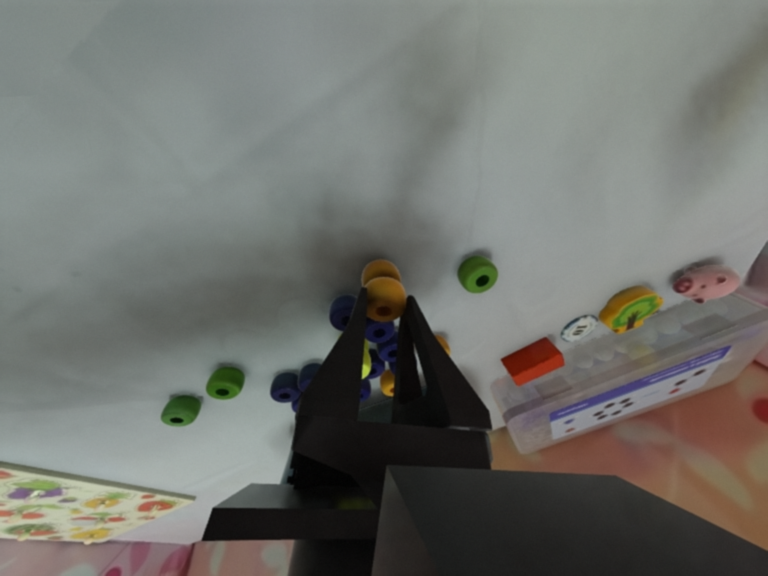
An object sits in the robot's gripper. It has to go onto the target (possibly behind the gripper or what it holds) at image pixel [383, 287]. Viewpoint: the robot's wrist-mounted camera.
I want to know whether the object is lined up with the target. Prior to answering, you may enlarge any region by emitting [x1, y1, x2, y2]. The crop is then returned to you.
[330, 230, 430, 330]
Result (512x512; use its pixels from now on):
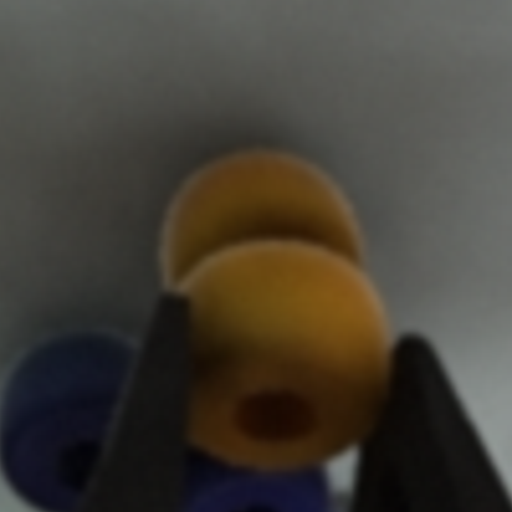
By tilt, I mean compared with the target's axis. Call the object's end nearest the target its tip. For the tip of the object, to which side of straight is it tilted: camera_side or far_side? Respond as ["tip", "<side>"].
["tip", "camera_side"]
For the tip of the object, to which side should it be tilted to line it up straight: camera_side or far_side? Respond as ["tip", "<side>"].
["tip", "far_side"]
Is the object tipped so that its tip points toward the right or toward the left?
Its tip points toward the right.
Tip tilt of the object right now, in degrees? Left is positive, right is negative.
-12°
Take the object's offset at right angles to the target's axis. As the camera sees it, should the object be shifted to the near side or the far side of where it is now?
the far side
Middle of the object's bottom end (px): [276, 302]
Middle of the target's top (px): [271, 292]
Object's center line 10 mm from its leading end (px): [275, 362]
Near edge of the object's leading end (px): [254, 234]
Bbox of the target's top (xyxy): [181, 215, 360, 363]
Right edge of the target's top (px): [359, 269]
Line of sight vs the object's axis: 49°
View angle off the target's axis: 37°
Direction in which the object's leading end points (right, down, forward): [0.01, -0.75, 0.66]
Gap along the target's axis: 8 mm
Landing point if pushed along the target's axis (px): [267, 266]
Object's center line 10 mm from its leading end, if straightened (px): [289, 349]
